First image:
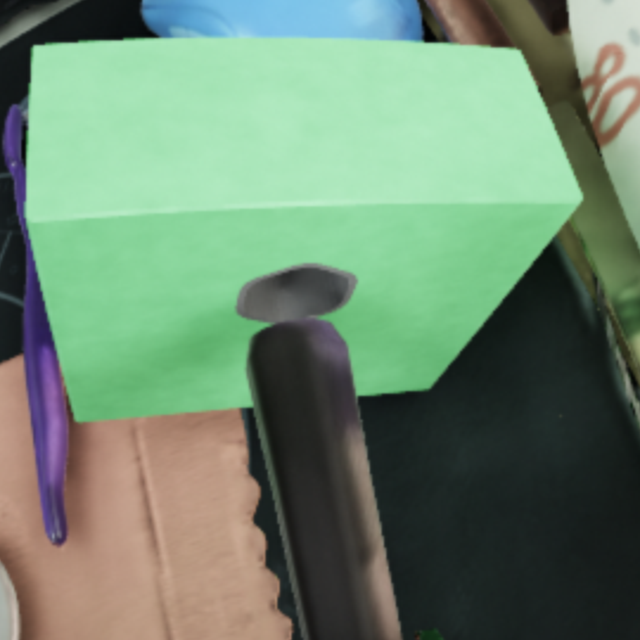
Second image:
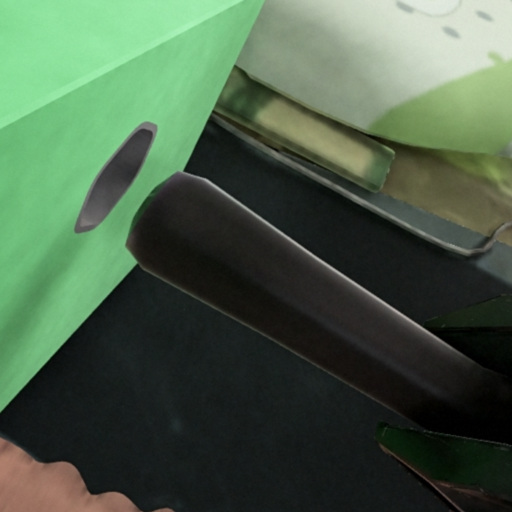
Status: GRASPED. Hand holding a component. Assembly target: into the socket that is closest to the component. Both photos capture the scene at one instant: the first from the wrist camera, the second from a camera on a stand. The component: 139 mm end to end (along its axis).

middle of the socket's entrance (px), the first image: x=296, y=296
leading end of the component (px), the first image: x=290, y=328
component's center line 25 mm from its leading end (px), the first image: x=316, y=459
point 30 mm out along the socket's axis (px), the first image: x=324, y=446
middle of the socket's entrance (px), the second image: x=118, y=177
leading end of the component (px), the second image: x=145, y=203
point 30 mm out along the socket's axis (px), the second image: x=267, y=264
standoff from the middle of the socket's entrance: 7 mm
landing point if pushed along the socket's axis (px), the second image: x=111, y=183
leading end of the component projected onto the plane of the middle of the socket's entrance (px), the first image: x=284, y=297
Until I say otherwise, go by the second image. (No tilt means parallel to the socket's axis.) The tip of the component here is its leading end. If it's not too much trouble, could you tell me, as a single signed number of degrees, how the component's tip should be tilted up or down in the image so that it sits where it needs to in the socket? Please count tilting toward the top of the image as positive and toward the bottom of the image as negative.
-2.0°
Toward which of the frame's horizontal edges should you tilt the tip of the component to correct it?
Toward the bottom edge
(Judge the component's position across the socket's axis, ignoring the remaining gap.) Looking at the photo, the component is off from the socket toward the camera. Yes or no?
Yes
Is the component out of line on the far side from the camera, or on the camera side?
On the camera side, 2 mm.
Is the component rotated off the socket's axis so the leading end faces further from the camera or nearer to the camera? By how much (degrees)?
4.0° nearer
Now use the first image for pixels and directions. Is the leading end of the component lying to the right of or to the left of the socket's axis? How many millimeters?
2 mm left
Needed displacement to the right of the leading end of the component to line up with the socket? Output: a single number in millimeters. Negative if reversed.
+2
